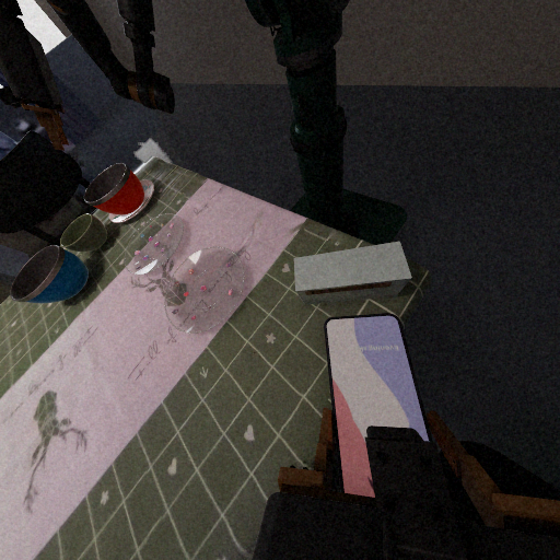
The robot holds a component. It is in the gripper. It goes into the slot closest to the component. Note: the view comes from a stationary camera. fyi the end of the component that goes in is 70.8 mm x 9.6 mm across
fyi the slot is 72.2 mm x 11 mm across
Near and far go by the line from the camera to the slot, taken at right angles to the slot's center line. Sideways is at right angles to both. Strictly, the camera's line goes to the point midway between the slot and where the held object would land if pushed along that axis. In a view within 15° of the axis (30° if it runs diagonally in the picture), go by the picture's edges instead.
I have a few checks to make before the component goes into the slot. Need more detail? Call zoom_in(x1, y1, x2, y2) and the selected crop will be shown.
zoom_in(260, 250, 450, 440)
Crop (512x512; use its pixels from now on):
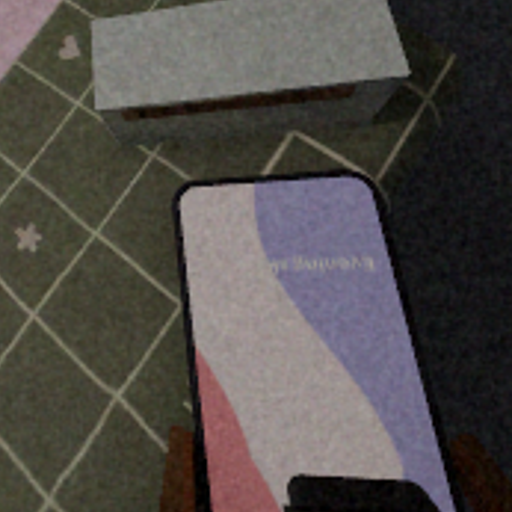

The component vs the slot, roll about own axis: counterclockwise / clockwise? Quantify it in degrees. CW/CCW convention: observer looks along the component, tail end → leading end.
Counterclockwise, 1.4°

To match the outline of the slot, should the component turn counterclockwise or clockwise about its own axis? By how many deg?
Clockwise, 1.4°

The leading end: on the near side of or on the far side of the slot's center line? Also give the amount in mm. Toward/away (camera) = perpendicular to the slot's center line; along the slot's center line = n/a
Unclear from this view: probably between 4.0 mm to the near side and 11.0 mm to the far side. I'd look again from closer, or from another side.

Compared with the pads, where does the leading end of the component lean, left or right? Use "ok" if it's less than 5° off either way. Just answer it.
ok
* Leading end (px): [265, 176]
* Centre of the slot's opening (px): [231, 104]
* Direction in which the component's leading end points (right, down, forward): [-0.01, -0.92, 0.40]
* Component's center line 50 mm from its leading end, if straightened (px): [292, 324]
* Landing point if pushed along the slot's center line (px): [253, 107]
